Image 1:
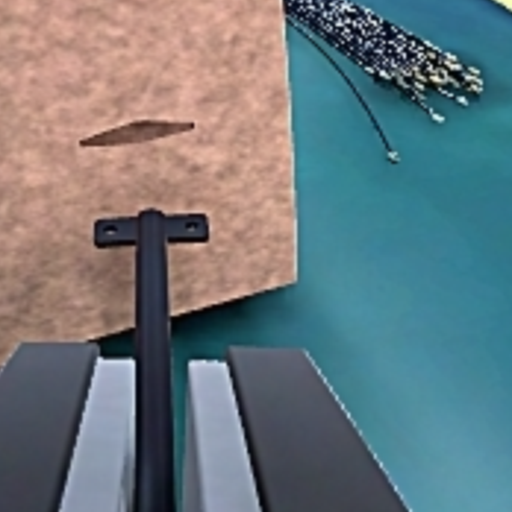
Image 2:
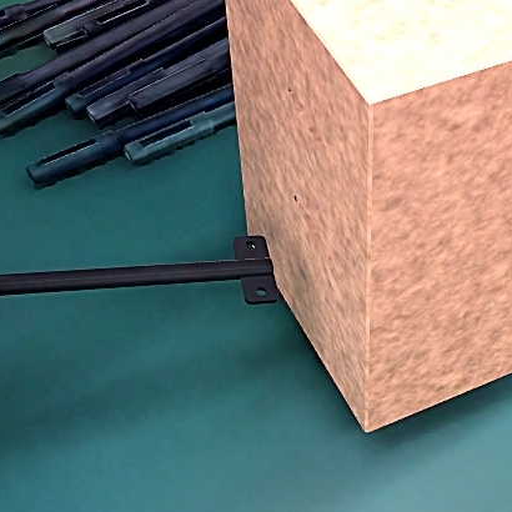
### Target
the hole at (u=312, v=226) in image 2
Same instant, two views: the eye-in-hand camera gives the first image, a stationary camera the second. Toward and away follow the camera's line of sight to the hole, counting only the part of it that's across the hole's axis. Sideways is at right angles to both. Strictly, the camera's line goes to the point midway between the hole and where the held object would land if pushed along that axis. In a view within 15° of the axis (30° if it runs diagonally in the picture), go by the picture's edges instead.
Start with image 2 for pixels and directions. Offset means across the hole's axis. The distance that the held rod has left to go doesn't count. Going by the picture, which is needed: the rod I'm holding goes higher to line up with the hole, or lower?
higher
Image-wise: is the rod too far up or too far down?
Too far down
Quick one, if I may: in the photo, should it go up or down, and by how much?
Up, 5 mm
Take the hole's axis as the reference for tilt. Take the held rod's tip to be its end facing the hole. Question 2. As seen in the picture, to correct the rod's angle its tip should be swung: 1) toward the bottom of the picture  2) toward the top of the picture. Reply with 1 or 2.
2
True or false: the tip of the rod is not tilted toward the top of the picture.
True
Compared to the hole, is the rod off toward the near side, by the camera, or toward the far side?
Toward the far side, 9 mm.
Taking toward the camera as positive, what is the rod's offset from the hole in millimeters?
-9 mm
